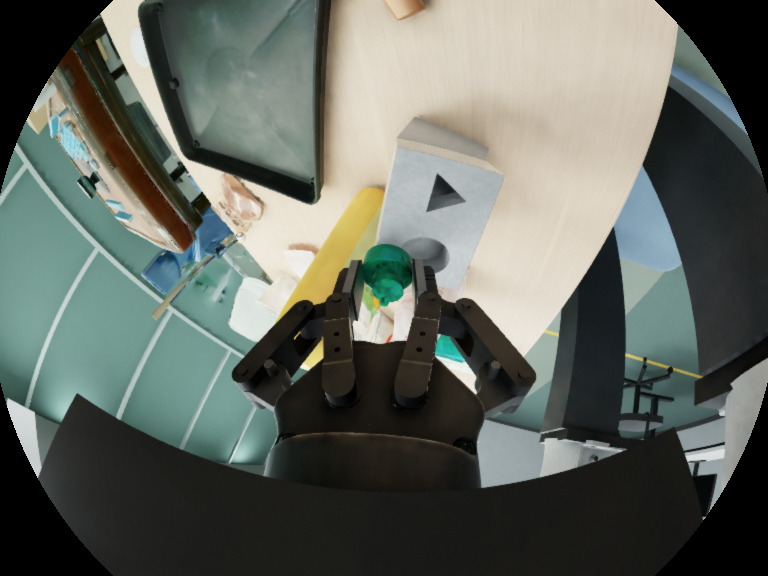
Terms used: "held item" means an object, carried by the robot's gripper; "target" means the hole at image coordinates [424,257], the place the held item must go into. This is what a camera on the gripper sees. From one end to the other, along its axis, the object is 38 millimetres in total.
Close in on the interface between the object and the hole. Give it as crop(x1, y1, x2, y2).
crop(310, 150, 500, 340)
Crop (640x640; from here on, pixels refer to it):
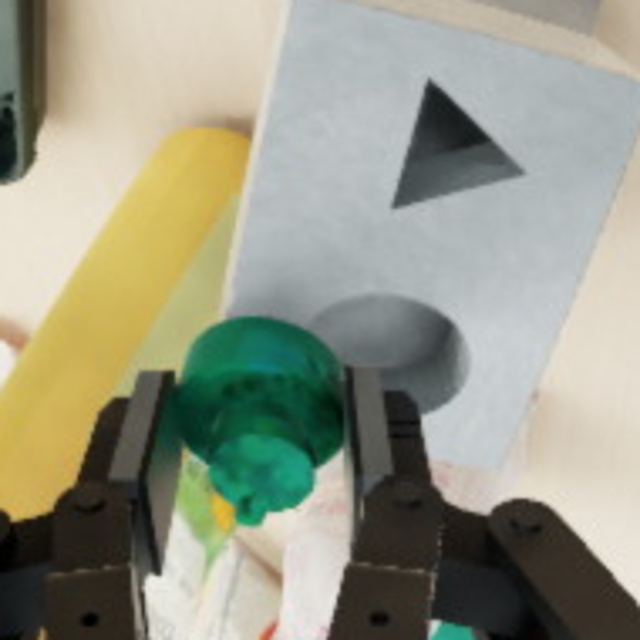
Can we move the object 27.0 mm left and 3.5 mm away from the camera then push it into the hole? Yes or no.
No. That move goes the wrong way. Swing the object's tail end 4° away from the camera, pivoting on its leading end. Move the object 27.0 mm right and 3.5 mm away from the camera. Then guide it straight in.
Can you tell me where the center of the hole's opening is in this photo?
(385, 360)
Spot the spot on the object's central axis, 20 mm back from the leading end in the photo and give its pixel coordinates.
(262, 427)
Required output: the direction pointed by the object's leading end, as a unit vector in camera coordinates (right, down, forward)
[0.02, -0.57, 0.82]
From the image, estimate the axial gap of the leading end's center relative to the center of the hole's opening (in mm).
8.8 mm
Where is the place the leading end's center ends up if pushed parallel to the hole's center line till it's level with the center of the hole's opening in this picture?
(264, 356)
